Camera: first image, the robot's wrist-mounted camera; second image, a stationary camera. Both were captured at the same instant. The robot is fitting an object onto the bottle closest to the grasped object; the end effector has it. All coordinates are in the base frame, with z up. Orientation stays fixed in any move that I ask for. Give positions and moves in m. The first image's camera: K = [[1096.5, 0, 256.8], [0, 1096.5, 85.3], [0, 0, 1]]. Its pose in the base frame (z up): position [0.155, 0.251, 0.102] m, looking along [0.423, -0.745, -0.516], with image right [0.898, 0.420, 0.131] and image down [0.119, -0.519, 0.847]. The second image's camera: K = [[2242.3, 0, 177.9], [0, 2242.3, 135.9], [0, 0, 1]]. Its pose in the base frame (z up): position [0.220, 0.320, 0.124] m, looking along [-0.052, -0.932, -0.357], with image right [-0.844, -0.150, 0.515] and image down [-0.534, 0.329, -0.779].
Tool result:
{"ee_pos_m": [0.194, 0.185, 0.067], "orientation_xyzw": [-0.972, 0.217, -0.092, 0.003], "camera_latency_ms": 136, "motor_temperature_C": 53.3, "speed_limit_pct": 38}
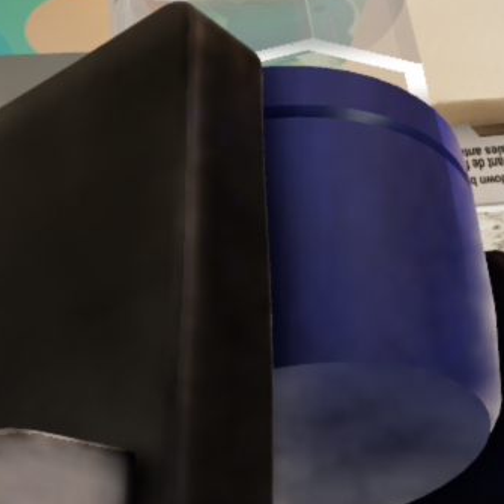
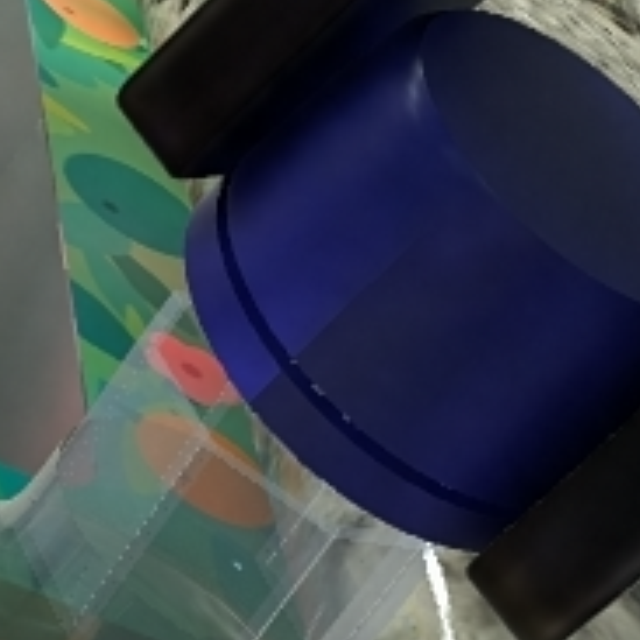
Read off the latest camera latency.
136 ms

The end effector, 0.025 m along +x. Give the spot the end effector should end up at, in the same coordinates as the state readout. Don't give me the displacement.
[0.219, 0.185, 0.067]

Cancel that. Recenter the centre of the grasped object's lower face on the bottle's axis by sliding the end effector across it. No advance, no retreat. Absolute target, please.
[0.196, 0.187, 0.067]
